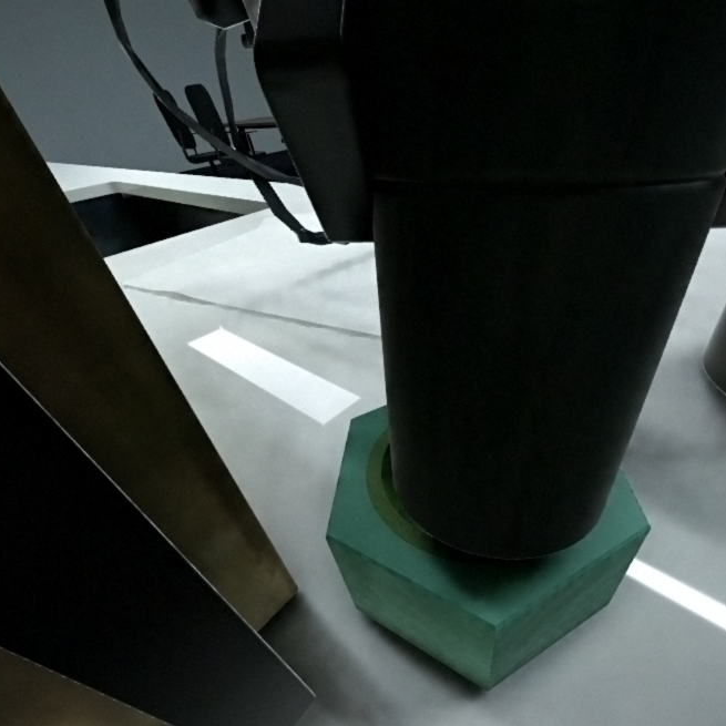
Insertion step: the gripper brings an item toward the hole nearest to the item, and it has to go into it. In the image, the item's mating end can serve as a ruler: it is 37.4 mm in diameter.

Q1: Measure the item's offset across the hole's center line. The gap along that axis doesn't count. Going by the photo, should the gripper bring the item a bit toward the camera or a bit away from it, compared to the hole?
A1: A bit away from the camera, 9.6 mm.
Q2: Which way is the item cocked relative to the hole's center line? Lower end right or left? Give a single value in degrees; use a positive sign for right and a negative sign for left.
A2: -2.5
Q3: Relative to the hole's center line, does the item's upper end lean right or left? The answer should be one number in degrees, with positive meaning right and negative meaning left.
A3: 2.5
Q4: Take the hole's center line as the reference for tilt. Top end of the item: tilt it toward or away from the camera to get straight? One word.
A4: toward
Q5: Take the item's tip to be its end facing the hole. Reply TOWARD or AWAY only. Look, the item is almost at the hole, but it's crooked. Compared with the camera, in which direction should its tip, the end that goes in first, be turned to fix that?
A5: AWAY
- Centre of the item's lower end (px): (494, 473)
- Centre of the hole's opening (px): (474, 462)
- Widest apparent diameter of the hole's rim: 194 px
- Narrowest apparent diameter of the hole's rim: 143 px
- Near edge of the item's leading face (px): (494, 560)
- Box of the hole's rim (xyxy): [381, 403, 574, 546]
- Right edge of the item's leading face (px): (602, 483)
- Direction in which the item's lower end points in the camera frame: [0.03, 0.81, 0.58]
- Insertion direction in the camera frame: [0.09, 0.74, 0.66]
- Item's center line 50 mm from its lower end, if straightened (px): (519, 138)
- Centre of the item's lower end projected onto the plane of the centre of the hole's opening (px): (492, 499)
